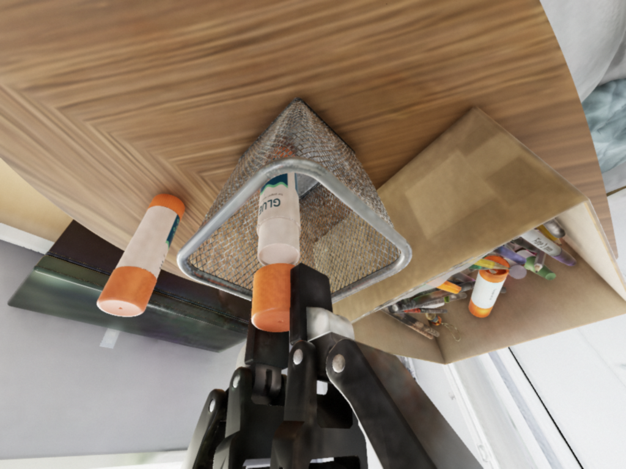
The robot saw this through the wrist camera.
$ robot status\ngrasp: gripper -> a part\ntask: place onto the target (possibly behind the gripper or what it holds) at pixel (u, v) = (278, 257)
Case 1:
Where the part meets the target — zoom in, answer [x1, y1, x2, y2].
[220, 220, 340, 340]
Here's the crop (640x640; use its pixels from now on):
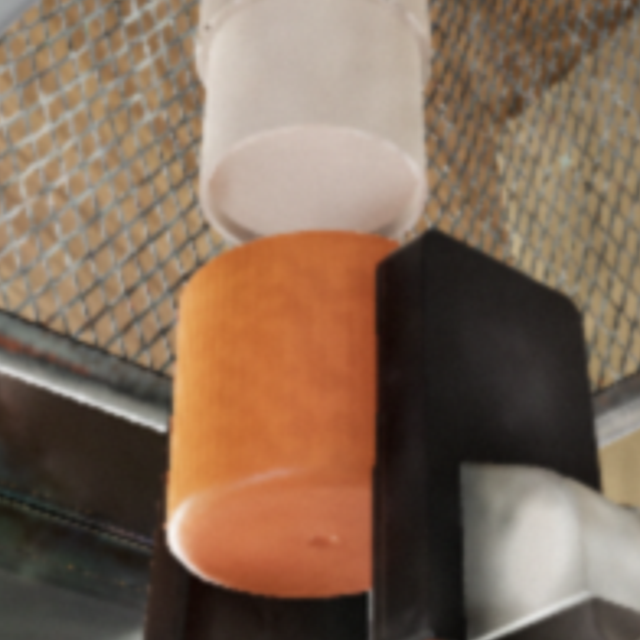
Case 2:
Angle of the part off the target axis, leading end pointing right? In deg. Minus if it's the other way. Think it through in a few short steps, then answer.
Leading end at [320, 308]
20 mm back along its center line: [322, 495]
If it were straight, that would be at [318, 494]
The difference has a component of 3.6 px right
At about 11.1 px/mm, that's 3.6 / 11.1 = 0.3 mm
Its back end leans asin(0.3 / 20) = 1° that way, so its leading end points left
=> -1
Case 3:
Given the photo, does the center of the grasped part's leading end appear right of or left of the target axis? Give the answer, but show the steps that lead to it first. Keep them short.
Leading end at [320, 308], target at [314, 198]
Gap along the axis ≈ 12.3 mm
Pushed straight on, it lands at [321, 210]
Its miss has a component of 7.5 px right
Scale that way ≈ 9.49 px/mm
Offset = 7.5 / 9.49 = 0.8 mm
=> Right
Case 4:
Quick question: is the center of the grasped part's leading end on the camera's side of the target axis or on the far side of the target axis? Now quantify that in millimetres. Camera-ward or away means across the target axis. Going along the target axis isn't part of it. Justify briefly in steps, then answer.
Leading end at [320, 308], target at [314, 198]
Gap along the axis ≈ 12.3 mm
Pushed straight on, it lands at [321, 210]
Its miss has a component of 12.6 px away from the camera
Scale that way ≈ 5.69 px/mm
Offset = 12.6 / 5.69 = 2.2 mm
=> 2.2 mm to the far side
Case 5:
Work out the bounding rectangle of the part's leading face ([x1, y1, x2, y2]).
[180, 228, 457, 377]
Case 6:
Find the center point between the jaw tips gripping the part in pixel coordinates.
[370, 344]
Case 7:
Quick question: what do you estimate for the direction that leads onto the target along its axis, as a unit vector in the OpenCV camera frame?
[-0.08, -0.74, 0.67]
